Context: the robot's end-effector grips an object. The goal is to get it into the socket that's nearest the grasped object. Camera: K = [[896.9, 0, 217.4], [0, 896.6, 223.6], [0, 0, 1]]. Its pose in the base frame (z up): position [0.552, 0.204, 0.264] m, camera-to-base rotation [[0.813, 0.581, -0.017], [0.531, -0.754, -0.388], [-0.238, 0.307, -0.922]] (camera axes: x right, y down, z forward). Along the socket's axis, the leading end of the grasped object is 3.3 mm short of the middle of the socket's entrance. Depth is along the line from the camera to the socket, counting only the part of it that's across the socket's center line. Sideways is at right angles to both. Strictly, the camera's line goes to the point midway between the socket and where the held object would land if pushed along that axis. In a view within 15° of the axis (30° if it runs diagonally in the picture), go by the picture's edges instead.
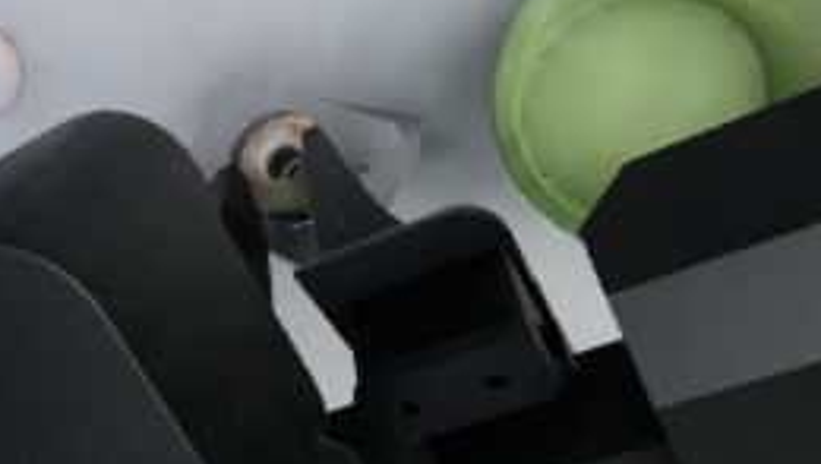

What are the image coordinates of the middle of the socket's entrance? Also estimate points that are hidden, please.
[270, 154]
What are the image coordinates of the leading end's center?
[301, 179]
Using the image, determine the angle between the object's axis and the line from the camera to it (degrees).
32°
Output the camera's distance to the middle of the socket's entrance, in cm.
22.4 cm
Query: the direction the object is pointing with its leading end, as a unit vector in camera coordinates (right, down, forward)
[0.52, 0.24, 0.82]
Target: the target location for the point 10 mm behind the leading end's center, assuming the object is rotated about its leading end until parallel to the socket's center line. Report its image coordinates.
[281, 162]
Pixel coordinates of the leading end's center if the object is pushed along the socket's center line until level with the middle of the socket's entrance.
[308, 185]
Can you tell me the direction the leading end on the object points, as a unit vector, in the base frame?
[0.55, -0.23, -0.80]
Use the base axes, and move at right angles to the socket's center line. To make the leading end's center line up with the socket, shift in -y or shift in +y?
-y
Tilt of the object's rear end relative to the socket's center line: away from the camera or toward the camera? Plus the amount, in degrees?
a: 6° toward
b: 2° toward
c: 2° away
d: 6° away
a
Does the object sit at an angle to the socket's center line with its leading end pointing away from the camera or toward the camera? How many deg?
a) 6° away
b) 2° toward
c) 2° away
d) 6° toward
a
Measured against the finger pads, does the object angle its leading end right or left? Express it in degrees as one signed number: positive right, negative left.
3
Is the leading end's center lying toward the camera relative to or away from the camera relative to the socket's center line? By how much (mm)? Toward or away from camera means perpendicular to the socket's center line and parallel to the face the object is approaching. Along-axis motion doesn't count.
Toward, 15.0 mm
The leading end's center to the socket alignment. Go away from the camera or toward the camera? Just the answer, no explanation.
Away
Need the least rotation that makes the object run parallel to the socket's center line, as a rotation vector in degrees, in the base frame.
[-3, -6, -1]
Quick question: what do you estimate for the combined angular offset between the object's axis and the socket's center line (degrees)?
7°
